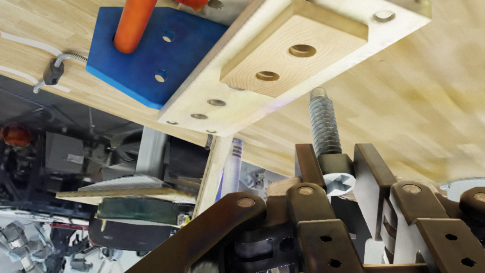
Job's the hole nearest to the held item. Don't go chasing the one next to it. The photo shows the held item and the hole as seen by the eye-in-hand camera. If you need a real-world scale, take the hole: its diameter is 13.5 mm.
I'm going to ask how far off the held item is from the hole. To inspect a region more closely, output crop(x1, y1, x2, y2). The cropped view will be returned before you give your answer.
crop(220, 0, 420, 200)
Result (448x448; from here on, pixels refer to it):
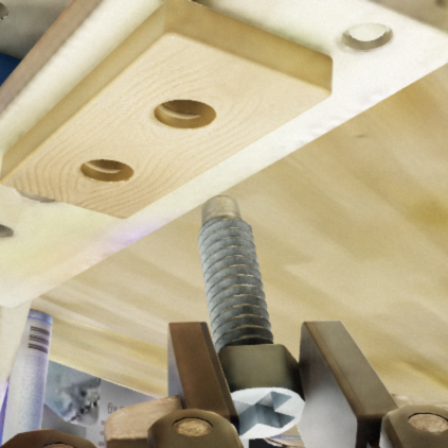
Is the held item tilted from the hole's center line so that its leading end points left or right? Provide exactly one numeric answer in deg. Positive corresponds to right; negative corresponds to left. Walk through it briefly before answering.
Leading end at (219, 207)
50 mm back along its center line: (254, 410)
If it were straight, that would be at (205, 441)
The difference has a component of 43.3 px right
At about 5.38 px/mm, that's 43.3 / 5.38 = 8.0 mm
Its back end leans asin(8.0 / 50) = 9° that way, so its leading end points left
Answer: -9
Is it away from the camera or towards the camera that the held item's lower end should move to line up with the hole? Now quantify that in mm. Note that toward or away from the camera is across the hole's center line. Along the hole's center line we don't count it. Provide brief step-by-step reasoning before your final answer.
Leading end at (219, 207), hole at (184, 115)
Gap along the axis ≈ 20.8 mm
Pushed straight in, it lands at (225, 119)
Its miss has a component of 2.5 px away from the camera
Scale that way ≈ 2.21 px/mm
Offset = 2.5 / 2.21 = 1.1 mm
Answer: 1.1 mm towards
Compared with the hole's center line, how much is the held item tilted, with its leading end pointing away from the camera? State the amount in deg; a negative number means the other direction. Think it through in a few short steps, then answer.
If it were straight, the held item would be seen about 67° from end-on
It's seen about 48° from end-on
Its back end leans 67 - 48 = 19° towards the camera, so its leading end points away from the camera
Answer: 19
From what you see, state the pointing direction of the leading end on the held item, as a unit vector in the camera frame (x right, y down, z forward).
[-0.02, -0.80, 0.61]
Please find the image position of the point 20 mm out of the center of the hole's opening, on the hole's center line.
(178, 199)
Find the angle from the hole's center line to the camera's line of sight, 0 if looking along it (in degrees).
62
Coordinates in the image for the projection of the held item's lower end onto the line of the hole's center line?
(178, 203)
